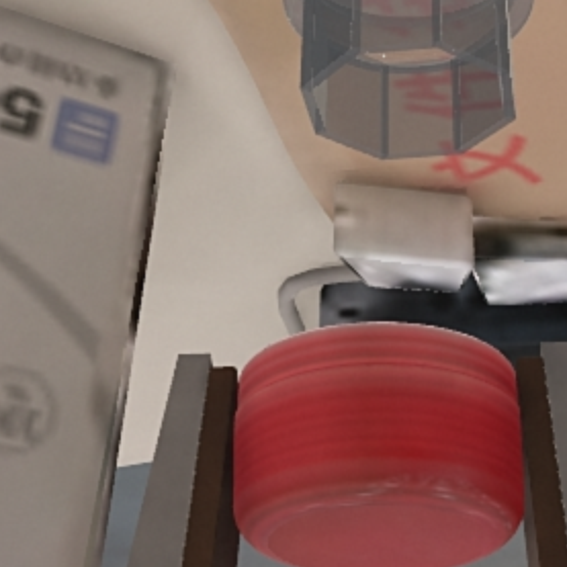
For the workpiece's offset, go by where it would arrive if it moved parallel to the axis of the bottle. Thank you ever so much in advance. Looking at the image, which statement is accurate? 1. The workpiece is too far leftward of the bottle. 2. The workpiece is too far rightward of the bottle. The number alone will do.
1

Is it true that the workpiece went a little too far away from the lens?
Yes
